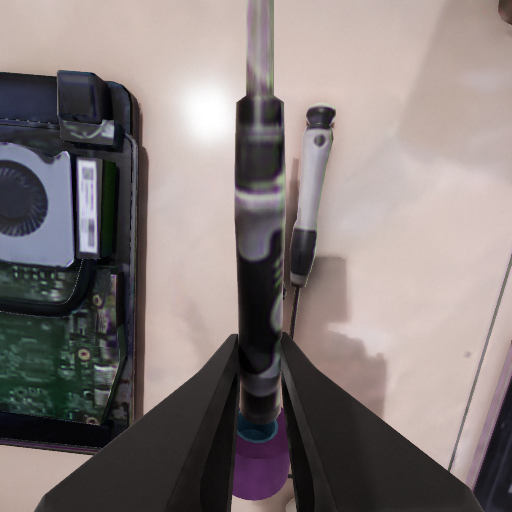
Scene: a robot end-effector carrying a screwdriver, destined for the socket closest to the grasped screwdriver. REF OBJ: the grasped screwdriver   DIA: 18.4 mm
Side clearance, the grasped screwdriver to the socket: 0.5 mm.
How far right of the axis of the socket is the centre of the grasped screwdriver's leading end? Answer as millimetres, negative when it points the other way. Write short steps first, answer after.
Leading end at (260, 406), socket at (255, 423)
Gap along the axis ≈ 16.9 mm
Pushed straight in, it lands at (256, 438)
Its miss has a component of 2.8 px right
Scale that way ≈ 2.13 px/mm
Offset = 2.8 / 2.13 = 1.3 mm
=> 1.3
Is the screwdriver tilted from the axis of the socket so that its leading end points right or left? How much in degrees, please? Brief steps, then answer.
Leading end at (260, 406)
50 mm back along its center line: (260, 317)
If it were straight, that would be at (274, 299)
The difference has a component of 11.9 px left
At about 2.6 px/mm, that's 11.9 / 2.6 = 4.6 mm
Its rear end leans asin(4.6 / 50) = 5° that way, so its leading end points right
=> 5° right
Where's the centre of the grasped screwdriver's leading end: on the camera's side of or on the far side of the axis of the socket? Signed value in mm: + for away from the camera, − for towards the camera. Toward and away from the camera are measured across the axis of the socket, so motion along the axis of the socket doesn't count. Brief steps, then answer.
Leading end at (260, 406), socket at (255, 423)
Gap along the axis ≈ 16.9 mm
Pushed straight in, it lands at (256, 438)
Its miss has a component of 15.0 px towards the camera
Scale that way ≈ 1.71 px/mm
Offset = 15.0 / 1.71 = 8.8 mm
=> -8.8
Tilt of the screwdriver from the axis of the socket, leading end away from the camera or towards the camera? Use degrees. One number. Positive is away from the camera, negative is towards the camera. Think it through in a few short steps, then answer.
If it were straight, the screwdriver would be seen about 51° from end-on
It's seen about 34° from end-on
Its rear end leans 51 - 34 = 17° towards the camera, so its leading end points away from the camera
=> 17
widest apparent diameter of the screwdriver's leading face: 41 px
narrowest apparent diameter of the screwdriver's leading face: 38 px
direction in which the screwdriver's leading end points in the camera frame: [0.01, 0.89, 0.45]
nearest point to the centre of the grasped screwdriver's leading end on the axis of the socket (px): (259, 392)
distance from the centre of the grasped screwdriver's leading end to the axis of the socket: 8.9 mm
